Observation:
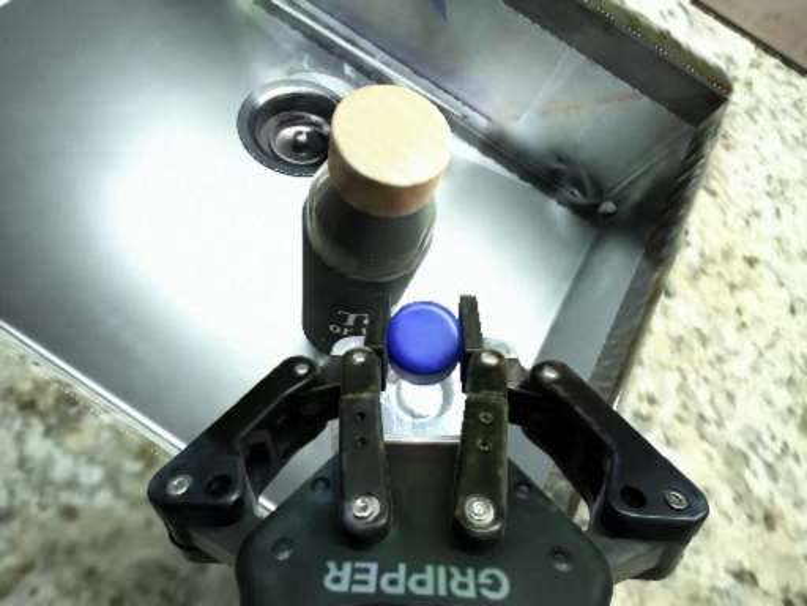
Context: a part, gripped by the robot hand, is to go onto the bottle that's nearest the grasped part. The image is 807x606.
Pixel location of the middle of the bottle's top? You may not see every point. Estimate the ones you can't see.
(426, 388)
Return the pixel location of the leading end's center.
(423, 349)
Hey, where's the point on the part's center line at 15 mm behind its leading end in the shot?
(423, 339)
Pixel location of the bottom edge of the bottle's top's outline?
(427, 419)
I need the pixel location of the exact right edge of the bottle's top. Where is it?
(455, 389)
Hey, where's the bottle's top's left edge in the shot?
(397, 387)
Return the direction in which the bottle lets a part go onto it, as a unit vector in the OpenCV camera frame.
[-0.21, 0.34, 0.92]
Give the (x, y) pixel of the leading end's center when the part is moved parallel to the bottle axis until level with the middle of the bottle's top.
(420, 353)
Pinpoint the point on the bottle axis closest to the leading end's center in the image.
(430, 386)
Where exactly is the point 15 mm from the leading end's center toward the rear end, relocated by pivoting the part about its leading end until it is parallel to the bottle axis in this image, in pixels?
(432, 340)
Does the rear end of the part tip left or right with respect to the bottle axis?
Left
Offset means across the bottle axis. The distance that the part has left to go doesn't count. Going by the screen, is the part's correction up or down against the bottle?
The correction is down on the screen.
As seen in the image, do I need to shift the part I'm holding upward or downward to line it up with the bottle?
downward
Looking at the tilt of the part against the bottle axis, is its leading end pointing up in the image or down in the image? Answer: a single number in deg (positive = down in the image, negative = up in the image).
1
